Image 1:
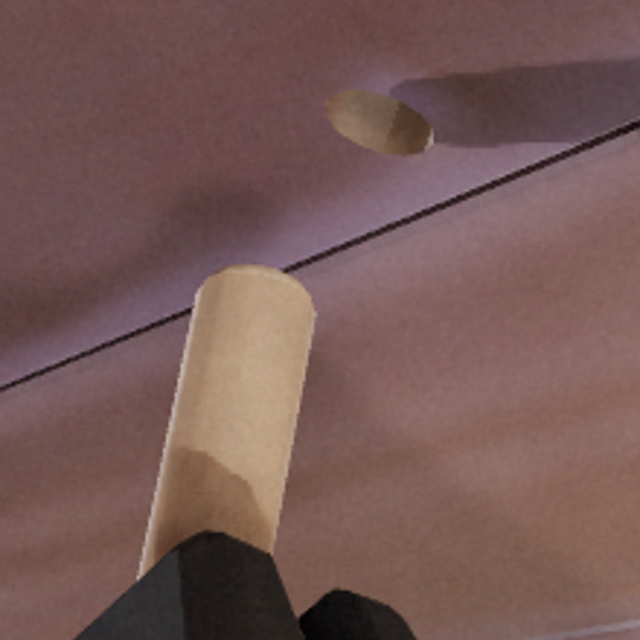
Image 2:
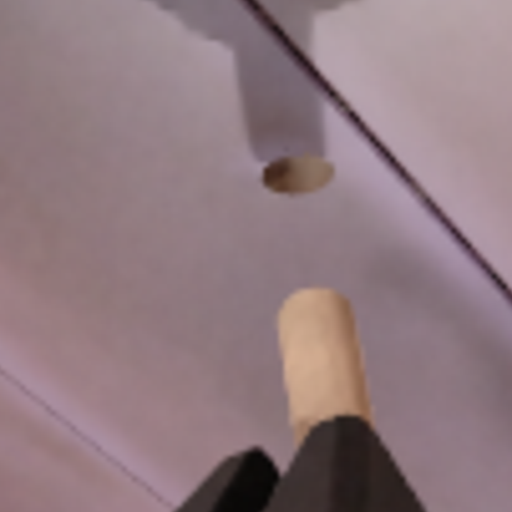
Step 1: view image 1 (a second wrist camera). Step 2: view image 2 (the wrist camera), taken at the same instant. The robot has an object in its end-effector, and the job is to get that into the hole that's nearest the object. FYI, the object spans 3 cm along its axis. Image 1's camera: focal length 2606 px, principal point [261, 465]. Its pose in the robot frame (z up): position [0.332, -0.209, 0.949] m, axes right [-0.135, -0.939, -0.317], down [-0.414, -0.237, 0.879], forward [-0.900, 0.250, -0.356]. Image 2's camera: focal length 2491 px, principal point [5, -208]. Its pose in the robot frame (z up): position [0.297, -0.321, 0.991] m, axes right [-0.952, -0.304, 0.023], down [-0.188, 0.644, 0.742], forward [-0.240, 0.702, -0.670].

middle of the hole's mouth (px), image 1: [378, 123]
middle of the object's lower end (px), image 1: [258, 290]
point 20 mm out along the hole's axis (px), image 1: [244, 496]
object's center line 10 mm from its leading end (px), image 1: [222, 479]
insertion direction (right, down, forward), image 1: [0.32, -0.88, 0.36]
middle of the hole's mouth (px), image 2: [298, 175]
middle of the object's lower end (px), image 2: [314, 308]
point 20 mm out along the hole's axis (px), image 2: [327, 420]
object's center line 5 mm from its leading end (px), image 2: [323, 362]
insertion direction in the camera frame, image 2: [-0.02, -0.74, 0.67]
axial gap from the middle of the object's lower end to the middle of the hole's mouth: 9 mm
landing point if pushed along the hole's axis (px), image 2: [301, 201]
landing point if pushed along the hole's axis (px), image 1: [319, 127]
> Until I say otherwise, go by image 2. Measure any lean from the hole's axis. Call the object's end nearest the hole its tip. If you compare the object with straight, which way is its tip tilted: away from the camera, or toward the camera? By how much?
Away from the camera, 9 degrees
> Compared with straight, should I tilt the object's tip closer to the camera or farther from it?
Closer to the camera.
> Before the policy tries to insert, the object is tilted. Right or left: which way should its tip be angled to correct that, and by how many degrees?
Right, 2 degrees
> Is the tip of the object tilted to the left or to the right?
The tip is tilted to the left.
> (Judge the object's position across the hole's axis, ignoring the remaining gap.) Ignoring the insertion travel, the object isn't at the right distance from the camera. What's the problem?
It's too far from the camera.
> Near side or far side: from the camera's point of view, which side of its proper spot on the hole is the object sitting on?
Far side
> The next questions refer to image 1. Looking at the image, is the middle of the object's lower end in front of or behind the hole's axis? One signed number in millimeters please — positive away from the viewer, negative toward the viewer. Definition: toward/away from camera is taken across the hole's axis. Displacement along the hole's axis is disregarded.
2
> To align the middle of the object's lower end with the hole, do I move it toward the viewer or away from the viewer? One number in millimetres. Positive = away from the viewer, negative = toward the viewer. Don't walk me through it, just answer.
-2
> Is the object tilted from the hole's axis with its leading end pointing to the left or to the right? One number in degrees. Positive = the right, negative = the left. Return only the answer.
-8
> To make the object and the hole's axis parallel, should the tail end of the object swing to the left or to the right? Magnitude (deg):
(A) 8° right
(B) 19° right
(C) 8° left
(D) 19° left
C
